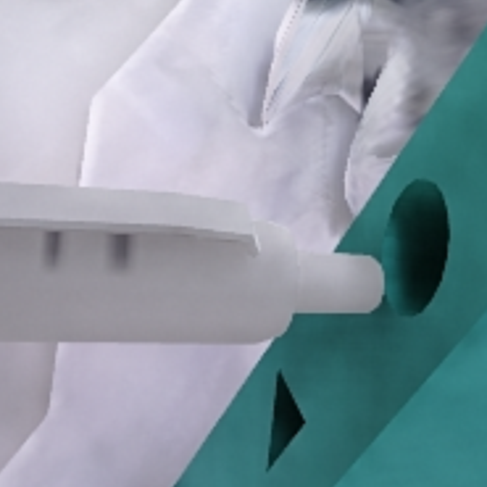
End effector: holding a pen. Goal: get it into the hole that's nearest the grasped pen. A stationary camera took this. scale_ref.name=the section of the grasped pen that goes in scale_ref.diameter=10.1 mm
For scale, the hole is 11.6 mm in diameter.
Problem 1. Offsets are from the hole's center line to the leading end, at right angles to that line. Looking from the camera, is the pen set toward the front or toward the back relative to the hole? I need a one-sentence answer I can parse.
It is set toward the back.

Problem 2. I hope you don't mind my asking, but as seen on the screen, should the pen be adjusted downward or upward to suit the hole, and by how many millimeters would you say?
Upward, 3.7 mm

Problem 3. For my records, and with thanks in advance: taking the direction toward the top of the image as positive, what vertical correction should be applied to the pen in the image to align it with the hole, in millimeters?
+3.7 mm

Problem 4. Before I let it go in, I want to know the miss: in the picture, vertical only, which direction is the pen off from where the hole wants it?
Down

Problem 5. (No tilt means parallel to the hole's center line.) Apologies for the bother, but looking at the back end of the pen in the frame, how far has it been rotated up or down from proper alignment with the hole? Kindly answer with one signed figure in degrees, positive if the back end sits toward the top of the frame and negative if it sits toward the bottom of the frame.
-6°

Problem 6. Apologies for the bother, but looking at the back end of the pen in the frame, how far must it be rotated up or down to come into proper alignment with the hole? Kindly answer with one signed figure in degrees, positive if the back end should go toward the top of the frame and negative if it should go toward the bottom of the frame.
+6°
